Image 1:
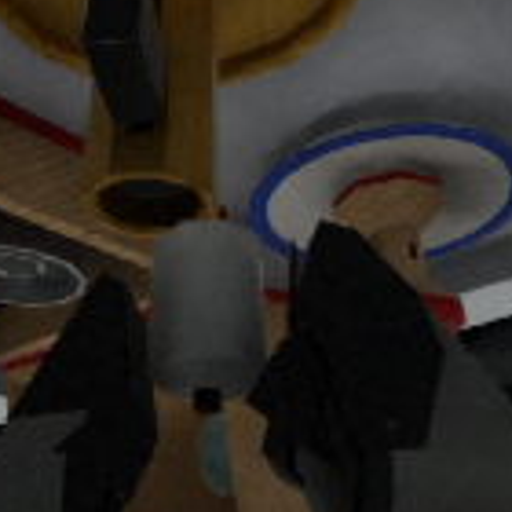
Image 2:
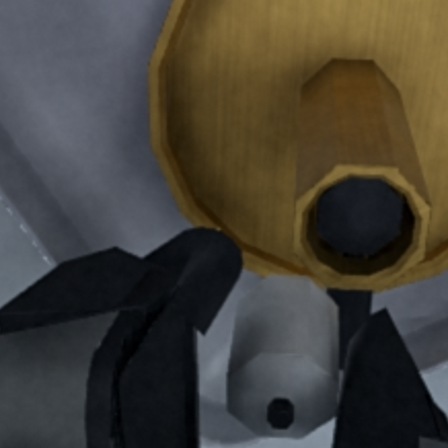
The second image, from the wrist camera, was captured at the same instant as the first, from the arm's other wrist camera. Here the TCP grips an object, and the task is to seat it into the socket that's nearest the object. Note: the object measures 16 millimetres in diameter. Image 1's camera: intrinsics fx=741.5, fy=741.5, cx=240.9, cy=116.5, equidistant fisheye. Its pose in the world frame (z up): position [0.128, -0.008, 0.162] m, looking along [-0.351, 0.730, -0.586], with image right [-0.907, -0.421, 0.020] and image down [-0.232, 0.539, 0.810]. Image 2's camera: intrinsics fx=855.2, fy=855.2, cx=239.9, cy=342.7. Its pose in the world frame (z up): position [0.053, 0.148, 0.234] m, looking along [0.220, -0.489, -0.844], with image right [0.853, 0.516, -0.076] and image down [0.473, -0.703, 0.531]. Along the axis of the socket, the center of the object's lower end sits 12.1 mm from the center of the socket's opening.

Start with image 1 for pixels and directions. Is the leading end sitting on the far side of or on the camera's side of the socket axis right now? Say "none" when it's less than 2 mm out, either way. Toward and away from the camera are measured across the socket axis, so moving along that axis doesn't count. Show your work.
Image 1: leading end at (208, 243), socket at (149, 208)
Image 2: leading end at (287, 310), socket at (360, 230)
Let g be the gap along the axis, d the offset away from image 1's camera, and s the offset to the right in image 1
s ≈ 9.7 mm
In image 1 it looks 4.9 mm out along the axis: 0.88 g + 0.48 d - 0.02 s = 4.9
In image 2 it looks 11.6 mm out along the axis: 0.42 g - 0.85 d - 0.32 s = 11.6
Solving: g = 12.0 mm, d = -11.4 mm
Answer: camera's side
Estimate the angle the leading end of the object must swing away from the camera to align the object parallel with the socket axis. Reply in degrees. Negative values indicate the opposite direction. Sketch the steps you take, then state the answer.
If it were straight, the object would be seen about 64° from end-on
It's seen about 59° from end-on
Its rear end leans 64 - 59 = 5° towards the camera, so its leading end points away from the camera
Answer: -5
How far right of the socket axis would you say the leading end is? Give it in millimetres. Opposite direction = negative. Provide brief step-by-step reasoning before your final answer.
Leading end at (208, 243), socket at (149, 208)
Gap along the axis ≈ 12.1 mm
Pushed straight in, it lands at (208, 176)
Its miss has a component of 57.9 px right
Scale that way ≈ 5.95 px/mm
Offset = 57.9 / 5.95 = 9.7 mm
Answer: 9.7
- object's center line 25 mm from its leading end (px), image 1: (207, 398)
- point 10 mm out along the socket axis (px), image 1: (147, 260)
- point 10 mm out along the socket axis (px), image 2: (363, 256)
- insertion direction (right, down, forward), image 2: [0.08, -0.53, 0.84]
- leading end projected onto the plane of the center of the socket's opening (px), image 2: (289, 276)
